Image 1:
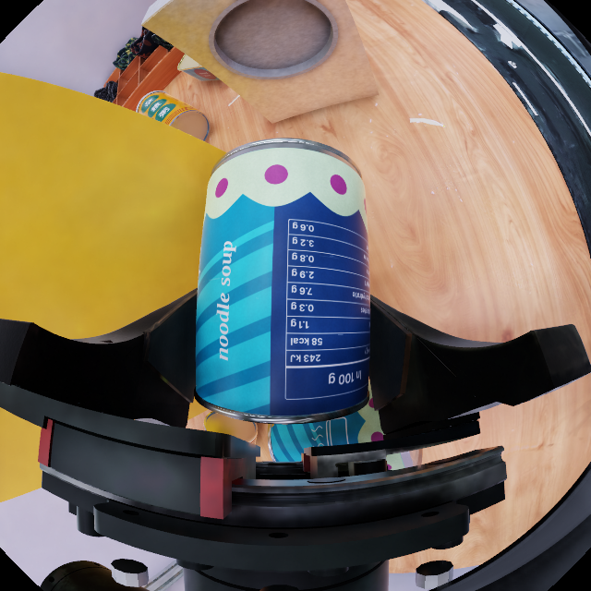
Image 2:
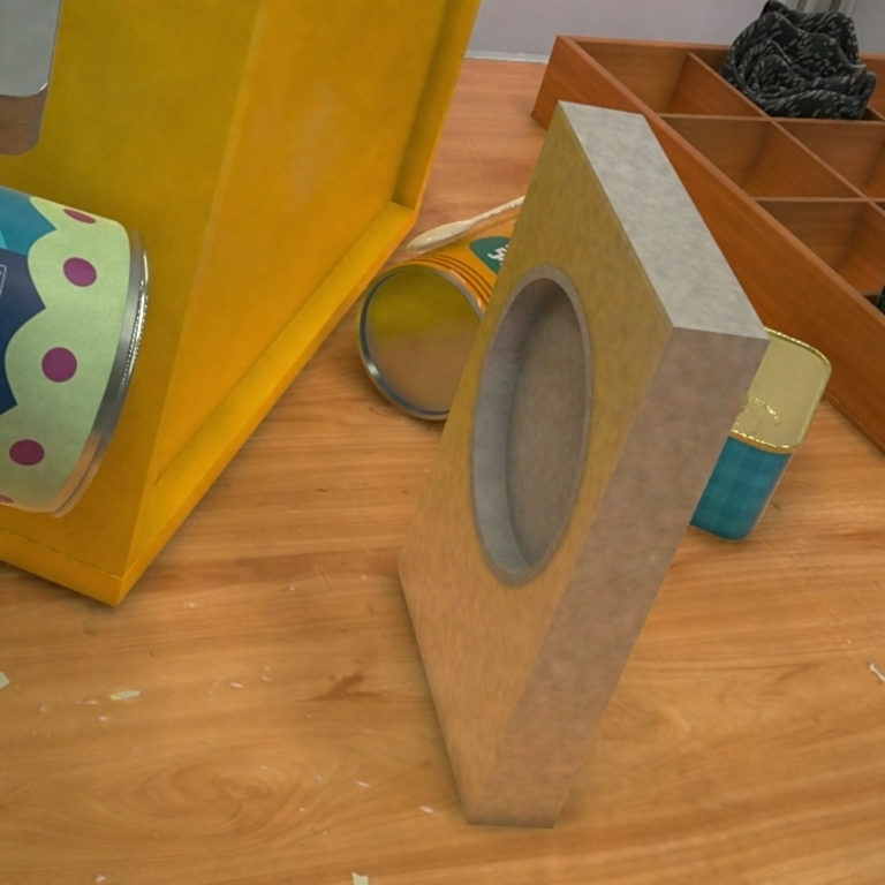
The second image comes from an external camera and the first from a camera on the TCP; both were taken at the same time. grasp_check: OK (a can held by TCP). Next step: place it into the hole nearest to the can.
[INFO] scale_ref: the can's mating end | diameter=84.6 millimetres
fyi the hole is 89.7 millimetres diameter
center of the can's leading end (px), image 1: (286, 184)
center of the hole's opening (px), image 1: (273, 40)
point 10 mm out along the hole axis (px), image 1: (274, 47)
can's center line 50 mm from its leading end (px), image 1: (283, 271)
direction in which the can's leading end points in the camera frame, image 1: [0.02, -0.99, 0.11]
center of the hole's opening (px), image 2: (526, 424)
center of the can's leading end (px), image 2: (96, 373)
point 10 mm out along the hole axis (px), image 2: (495, 420)
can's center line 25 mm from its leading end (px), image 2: (11, 348)
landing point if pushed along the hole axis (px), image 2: (527, 423)
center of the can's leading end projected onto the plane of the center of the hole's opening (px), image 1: (273, 39)

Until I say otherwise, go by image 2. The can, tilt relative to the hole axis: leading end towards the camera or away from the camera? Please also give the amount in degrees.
away, 4°

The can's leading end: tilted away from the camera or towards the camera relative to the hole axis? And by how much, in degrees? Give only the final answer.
away, 4°

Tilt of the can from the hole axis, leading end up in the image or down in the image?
down

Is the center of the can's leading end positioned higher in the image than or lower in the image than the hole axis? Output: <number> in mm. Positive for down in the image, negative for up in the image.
-0.3
